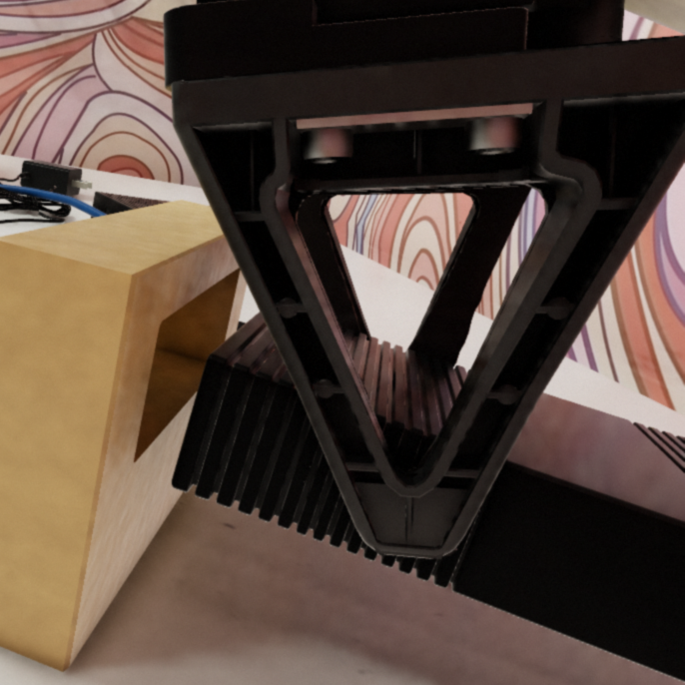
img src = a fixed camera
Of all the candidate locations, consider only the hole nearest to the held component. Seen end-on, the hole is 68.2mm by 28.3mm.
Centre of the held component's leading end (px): (225, 377)
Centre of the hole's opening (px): (196, 348)
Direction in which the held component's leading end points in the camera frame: [-0.92, -0.31, 0.23]

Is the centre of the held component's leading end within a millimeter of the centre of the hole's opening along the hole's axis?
No
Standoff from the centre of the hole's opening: 8.0 mm
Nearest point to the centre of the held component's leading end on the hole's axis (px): (230, 357)
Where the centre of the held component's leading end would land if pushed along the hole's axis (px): (191, 367)

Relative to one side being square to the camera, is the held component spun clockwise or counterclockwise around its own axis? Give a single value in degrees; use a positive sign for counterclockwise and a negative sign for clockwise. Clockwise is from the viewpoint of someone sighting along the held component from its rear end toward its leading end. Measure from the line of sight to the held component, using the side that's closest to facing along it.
17

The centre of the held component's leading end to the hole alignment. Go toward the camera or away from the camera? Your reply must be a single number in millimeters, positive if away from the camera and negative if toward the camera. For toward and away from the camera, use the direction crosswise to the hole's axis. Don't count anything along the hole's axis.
-1.0

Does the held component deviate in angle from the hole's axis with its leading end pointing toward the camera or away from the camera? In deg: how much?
Toward, 1°

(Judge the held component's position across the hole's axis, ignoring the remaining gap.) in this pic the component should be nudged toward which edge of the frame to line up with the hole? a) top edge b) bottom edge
a

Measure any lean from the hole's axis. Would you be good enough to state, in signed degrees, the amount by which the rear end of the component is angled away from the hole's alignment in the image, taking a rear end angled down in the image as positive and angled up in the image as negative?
+3°

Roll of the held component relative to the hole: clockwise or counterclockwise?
Clockwise
